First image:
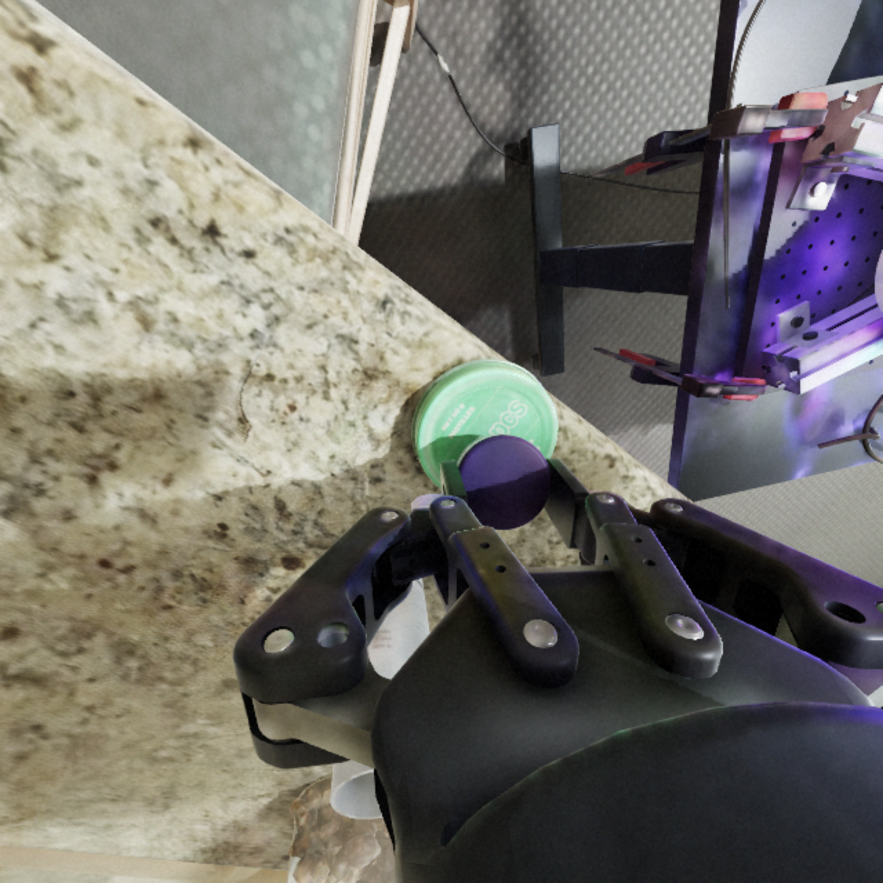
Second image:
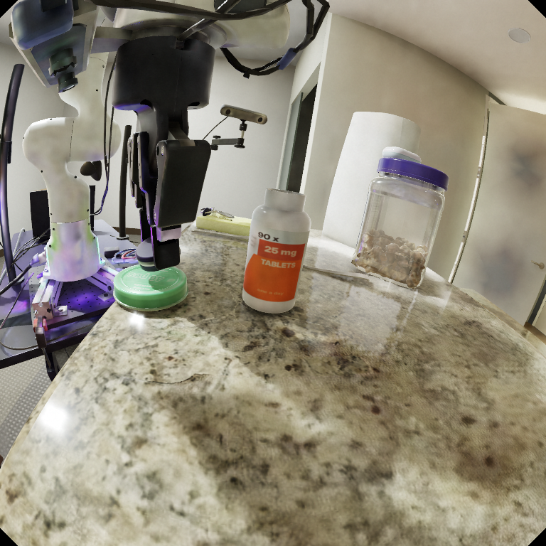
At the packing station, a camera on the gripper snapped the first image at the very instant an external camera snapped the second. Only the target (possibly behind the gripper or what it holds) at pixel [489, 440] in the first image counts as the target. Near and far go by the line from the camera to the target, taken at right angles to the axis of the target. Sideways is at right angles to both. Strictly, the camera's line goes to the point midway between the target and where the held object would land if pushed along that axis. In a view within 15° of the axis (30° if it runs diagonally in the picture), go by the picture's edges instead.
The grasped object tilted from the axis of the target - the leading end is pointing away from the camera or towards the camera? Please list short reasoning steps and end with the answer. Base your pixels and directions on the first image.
Leading end at x=497, y=478
10 mm back along its center line: x=502, y=481
If it were straight, that would be at x=504, y=490
The difference has a component of 7.1 px towards the camera
At about 1.94 px/mm, that's 7.1 / 1.94 = 3.7 mm
Its back end leans asin(3.7 / 10) = 22° that way, so its leading end points away from the camera
Final answer: Away
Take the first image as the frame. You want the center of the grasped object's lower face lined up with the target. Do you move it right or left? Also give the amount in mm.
Right, 5.4 mm
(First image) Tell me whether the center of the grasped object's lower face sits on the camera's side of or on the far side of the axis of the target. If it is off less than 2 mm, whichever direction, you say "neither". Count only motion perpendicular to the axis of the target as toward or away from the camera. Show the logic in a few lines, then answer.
The first image: leading end at x=497, y=478, target at x=489, y=440
The second image: leading end at x=160, y=257, target at x=150, y=277
Let g be the gap along the axis, d the offset away from the first image's camera, and s the offset to the right in the first image
s ≈ -5.4 mm
In the first image it looks 16.4 mm out along the axis: 0.49 g + 0.87 d + 0.03 s = 16.4
In the second image it looks 17.4 mm out along the axis: 0.91 g + 0.29 d + 0.3 s = 17.4
Solving: g = 18.1 mm, d = 8.9 mm
Final answer: Far side
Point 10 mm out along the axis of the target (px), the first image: x=494, y=449
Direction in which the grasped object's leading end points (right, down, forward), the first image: [-0.05, -0.06, 1.00]
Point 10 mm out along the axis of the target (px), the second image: x=149, y=267
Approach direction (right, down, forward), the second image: [-0.15, 0.92, 0.37]
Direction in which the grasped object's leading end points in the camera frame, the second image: [0.08, 0.76, 0.64]
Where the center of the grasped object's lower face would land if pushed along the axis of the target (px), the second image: x=160, y=276
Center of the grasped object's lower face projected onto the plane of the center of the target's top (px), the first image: x=487, y=459
